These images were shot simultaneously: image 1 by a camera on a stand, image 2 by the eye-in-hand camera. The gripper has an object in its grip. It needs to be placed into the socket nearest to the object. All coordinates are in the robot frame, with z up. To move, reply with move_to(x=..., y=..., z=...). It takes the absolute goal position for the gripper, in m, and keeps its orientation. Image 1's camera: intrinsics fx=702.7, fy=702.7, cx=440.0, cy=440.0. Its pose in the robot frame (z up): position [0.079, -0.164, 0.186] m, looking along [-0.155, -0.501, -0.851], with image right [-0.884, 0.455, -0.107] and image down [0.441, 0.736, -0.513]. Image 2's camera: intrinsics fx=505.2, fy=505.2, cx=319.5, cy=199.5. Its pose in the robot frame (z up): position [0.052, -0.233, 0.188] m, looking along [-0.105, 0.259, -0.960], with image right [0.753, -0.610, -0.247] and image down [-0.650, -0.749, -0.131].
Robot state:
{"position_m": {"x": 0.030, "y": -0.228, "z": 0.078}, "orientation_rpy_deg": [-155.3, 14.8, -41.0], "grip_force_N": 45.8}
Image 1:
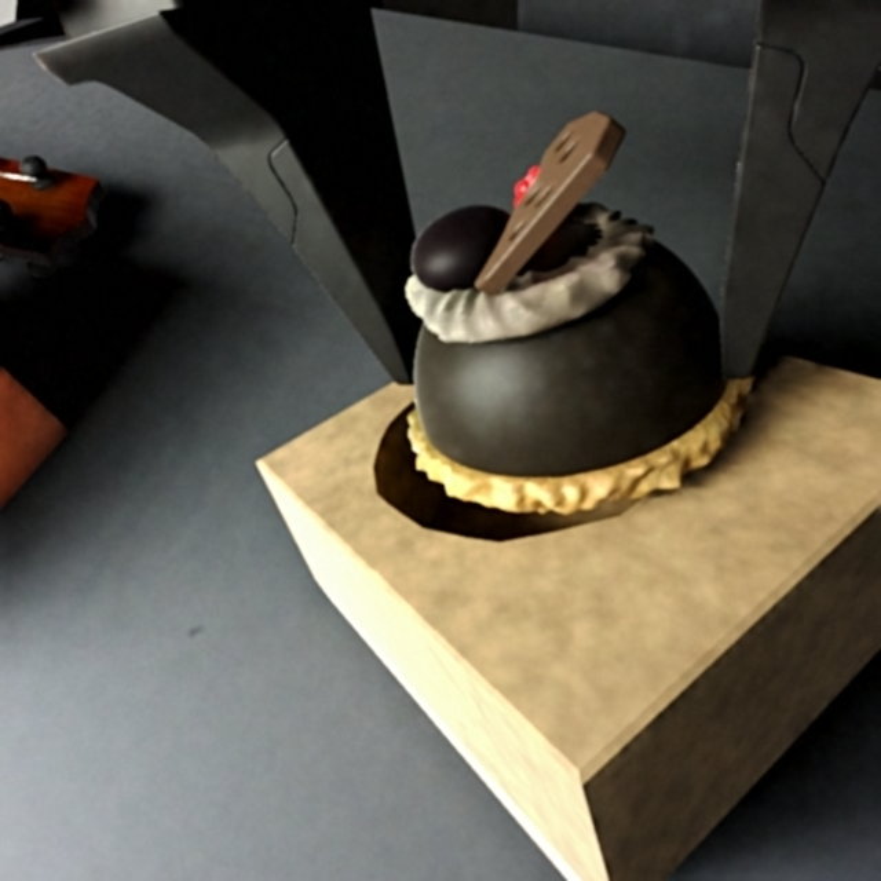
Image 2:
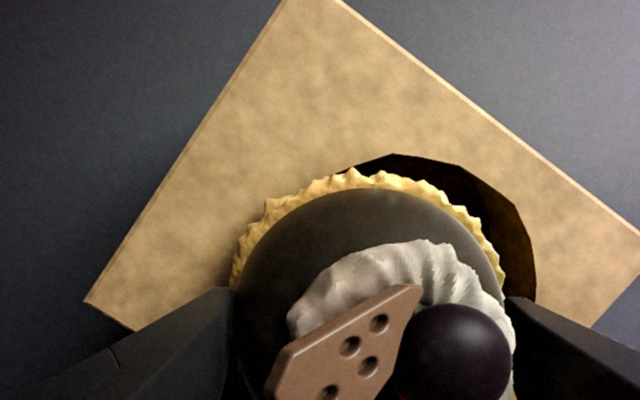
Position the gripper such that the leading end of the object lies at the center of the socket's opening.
move_to(x=0.038, y=-0.231, z=0.074)

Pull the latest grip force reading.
45.8 N
